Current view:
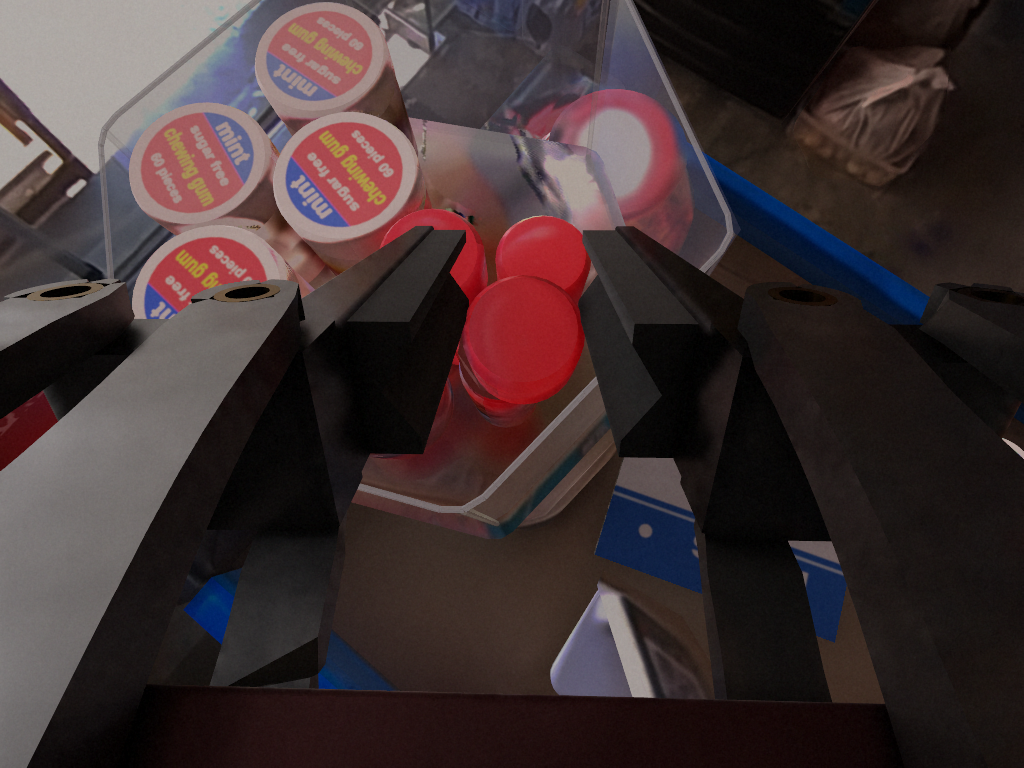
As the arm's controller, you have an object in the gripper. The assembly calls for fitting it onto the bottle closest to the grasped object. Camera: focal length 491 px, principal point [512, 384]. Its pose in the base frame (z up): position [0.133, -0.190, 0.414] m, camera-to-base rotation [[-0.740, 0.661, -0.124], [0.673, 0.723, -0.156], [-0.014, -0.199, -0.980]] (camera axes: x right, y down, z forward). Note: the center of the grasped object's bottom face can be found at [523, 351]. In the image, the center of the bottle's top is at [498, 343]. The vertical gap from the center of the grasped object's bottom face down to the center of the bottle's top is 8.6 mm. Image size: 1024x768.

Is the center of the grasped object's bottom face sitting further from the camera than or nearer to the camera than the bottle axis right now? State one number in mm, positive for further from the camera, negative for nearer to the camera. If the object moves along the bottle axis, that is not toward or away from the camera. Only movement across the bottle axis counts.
-5
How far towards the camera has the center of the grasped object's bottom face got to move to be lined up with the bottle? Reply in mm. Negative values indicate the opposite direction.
-5
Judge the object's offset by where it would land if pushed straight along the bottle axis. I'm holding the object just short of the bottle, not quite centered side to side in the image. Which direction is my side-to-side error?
Rightward.
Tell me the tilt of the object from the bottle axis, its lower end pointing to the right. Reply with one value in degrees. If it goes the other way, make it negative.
0
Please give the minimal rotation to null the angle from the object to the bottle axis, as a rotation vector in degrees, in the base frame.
[0, 0, 0]
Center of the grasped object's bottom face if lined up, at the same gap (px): [497, 335]
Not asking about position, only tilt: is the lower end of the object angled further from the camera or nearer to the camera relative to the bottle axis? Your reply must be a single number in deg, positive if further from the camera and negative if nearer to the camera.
0
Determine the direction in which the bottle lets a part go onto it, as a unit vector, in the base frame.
[0.00, 0.00, -1.00]
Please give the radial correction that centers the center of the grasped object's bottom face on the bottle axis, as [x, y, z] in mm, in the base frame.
[2.1, -8.1, 0.0]
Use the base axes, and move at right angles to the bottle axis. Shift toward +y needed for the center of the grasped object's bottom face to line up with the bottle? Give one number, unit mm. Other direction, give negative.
-8
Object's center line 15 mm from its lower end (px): [523, 334]
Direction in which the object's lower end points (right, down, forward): [0.02, 0.20, 0.98]
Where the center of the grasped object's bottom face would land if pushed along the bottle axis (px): [522, 359]
